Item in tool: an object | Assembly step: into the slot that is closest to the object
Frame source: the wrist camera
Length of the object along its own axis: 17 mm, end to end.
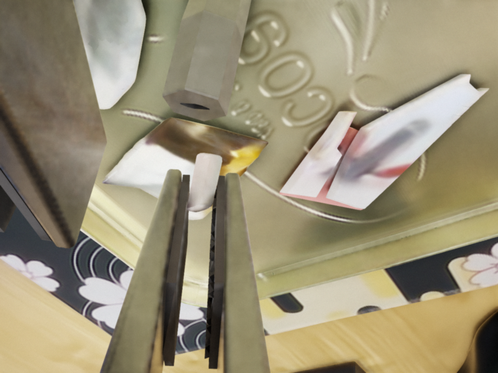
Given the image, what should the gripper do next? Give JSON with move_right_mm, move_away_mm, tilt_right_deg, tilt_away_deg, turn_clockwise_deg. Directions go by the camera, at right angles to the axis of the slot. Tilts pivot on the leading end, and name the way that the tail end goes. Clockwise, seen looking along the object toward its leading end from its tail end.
{"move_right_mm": -7.0, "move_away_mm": -2.9, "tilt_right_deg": 0, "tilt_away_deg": -3, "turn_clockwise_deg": 0}
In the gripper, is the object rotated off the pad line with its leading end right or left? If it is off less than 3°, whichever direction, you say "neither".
Right
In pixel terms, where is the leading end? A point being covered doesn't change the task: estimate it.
(210, 153)
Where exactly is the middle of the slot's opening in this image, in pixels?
(194, 106)
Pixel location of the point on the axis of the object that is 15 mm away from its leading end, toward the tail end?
(199, 205)
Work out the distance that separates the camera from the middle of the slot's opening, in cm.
15.3 cm
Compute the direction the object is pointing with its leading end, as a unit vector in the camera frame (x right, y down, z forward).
[0.18, -0.95, 0.25]
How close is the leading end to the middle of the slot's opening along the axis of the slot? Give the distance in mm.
11.5 mm
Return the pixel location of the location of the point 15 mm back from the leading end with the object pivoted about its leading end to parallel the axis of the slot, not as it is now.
(199, 204)
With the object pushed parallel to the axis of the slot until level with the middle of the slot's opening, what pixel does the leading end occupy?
(218, 116)
